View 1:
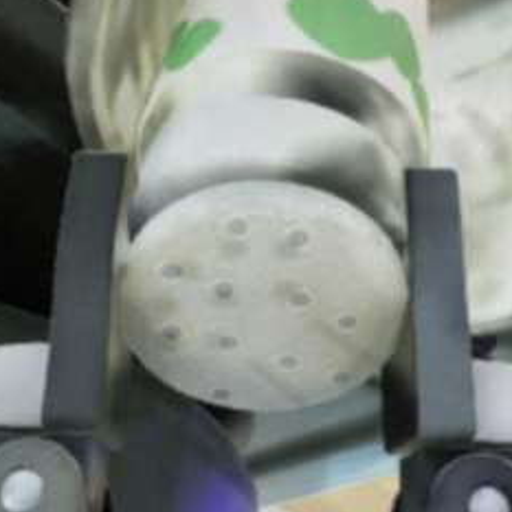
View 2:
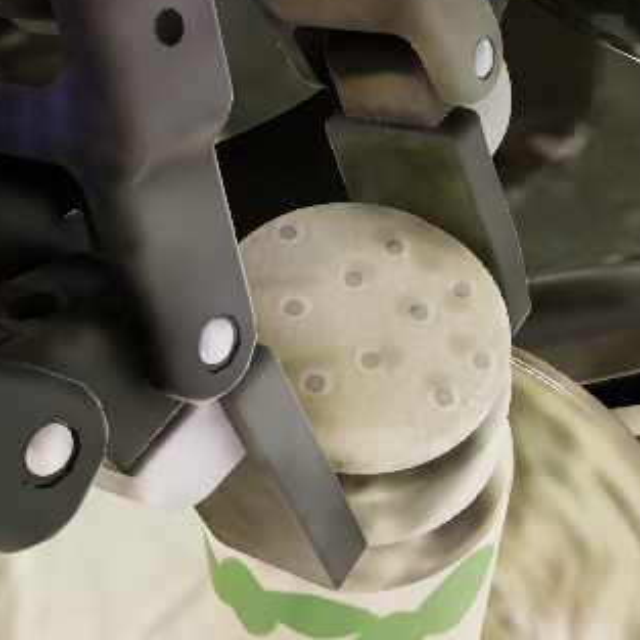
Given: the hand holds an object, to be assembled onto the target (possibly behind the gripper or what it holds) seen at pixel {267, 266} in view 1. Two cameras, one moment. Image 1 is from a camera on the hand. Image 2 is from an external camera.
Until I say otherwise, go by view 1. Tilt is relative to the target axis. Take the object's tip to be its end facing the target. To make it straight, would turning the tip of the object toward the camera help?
Yes

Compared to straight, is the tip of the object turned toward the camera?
No

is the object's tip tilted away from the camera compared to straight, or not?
yes

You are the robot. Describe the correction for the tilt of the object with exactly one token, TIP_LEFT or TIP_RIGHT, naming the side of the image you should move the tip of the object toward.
TIP_RIGHT

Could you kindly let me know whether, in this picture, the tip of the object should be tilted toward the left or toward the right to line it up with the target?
The tip should be tilted toward the right.

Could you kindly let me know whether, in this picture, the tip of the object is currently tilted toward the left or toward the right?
The tip is tilted toward the left.
